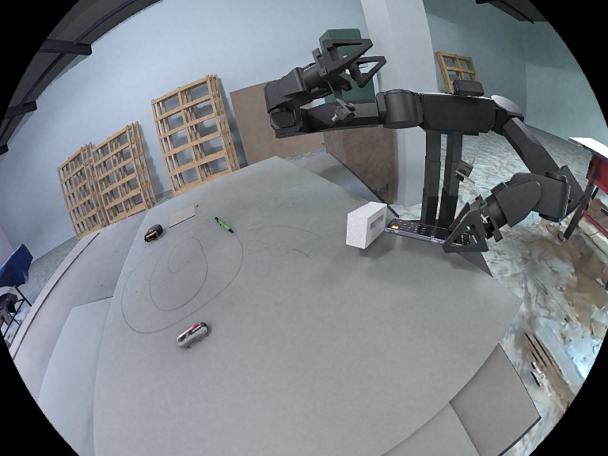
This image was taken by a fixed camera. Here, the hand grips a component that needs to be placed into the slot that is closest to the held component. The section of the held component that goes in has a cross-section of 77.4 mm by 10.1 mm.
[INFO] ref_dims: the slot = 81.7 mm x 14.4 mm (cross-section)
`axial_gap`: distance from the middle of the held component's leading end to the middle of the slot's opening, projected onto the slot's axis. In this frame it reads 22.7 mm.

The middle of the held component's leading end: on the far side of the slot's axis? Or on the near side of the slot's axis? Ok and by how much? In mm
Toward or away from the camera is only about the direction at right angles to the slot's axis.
Unclear from this view: somewhere between 16.0 mm to the near side and 13.0 mm to the far side. I'd look again from closer, or from another side.
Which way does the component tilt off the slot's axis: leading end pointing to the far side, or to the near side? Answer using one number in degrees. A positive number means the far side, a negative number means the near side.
0
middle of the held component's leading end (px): (388, 224)
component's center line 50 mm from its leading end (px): (413, 229)
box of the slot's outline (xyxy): [369, 213, 383, 231]
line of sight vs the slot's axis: 73°
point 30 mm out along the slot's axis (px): (391, 224)
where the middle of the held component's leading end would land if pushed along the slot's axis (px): (378, 222)
